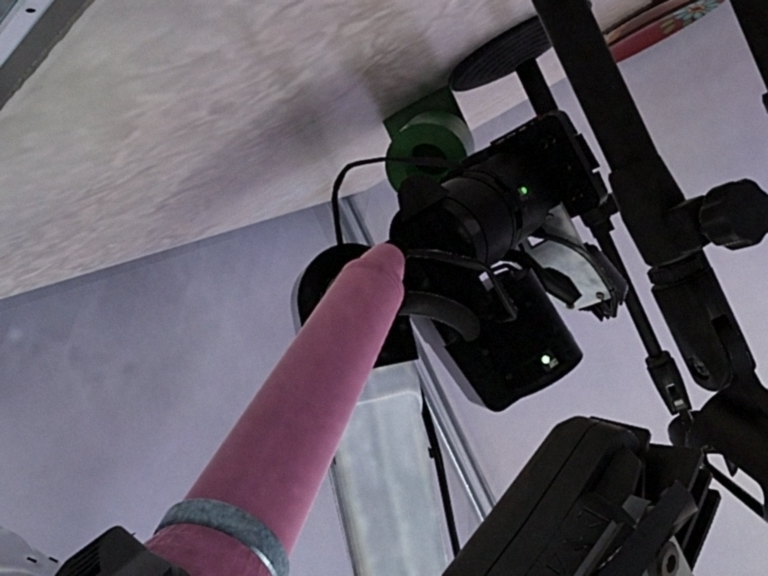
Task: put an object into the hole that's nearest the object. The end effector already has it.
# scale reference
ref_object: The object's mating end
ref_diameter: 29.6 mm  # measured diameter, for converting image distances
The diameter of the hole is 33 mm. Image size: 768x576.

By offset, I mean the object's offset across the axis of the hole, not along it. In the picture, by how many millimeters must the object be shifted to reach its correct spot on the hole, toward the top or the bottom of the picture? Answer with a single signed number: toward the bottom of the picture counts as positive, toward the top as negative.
+4.5 mm
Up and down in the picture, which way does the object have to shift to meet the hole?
Down
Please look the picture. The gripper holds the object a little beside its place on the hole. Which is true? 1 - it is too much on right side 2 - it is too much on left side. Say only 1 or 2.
1
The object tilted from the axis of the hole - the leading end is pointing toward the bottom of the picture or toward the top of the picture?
up
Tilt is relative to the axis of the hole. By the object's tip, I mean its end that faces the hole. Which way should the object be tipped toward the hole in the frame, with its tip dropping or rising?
dropping
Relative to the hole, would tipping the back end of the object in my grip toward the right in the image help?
Yes
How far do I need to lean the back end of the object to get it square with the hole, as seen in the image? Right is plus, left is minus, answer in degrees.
4.0°
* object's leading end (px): (387, 258)
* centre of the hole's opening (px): (426, 165)
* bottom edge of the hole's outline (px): (425, 187)
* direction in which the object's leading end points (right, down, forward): [0.27, -0.52, 0.82]
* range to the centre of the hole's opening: 52.3 cm
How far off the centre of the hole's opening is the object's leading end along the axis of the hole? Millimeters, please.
Unclear from this far: roughly 171 to 224 mm. A closer look would settle it.
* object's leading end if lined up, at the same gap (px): (362, 265)
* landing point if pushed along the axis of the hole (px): (442, 160)
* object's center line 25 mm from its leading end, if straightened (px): (376, 277)
